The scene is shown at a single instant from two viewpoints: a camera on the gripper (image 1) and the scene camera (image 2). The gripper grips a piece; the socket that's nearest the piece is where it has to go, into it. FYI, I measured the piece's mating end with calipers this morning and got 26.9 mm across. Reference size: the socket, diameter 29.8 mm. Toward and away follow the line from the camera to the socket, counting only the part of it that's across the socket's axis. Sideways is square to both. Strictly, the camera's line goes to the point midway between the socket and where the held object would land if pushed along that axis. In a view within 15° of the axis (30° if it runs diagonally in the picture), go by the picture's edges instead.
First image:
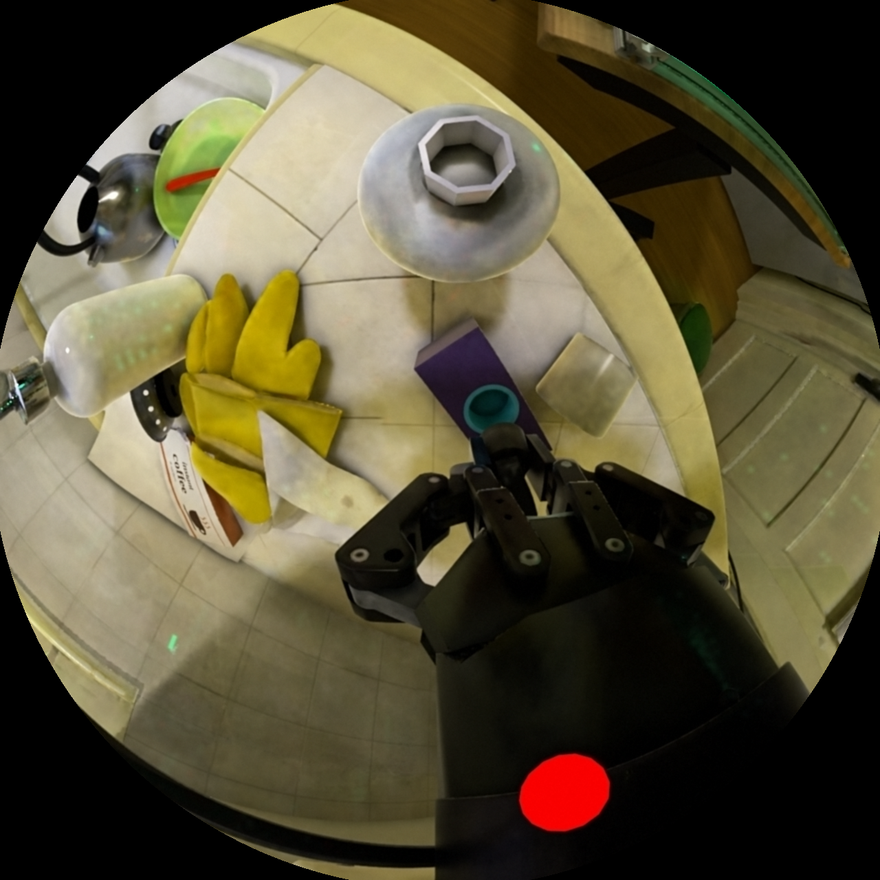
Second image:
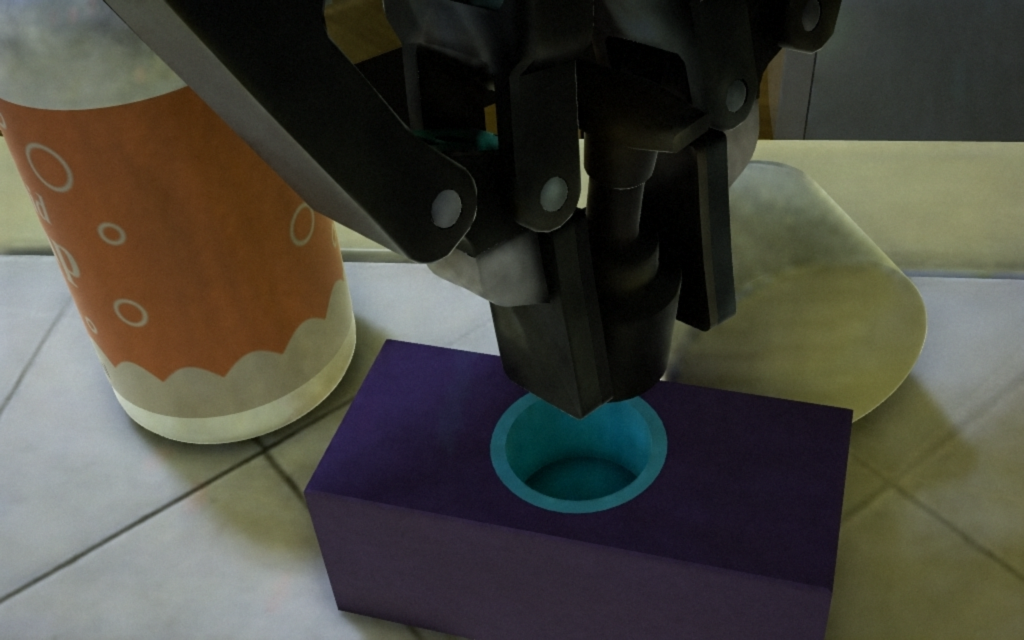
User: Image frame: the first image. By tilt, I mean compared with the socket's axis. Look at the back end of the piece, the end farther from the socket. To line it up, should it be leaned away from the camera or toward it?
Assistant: Toward it

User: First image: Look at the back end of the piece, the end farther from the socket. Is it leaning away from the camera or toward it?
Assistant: Away

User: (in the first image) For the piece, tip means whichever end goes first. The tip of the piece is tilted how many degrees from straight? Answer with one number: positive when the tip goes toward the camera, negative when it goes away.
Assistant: +8.9°

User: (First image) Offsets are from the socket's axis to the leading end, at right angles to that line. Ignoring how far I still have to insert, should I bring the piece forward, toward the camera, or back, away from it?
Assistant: I should bring it forward.

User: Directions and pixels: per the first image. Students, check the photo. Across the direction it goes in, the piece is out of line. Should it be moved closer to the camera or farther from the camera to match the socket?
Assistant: Closer

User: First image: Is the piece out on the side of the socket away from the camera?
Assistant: Yes
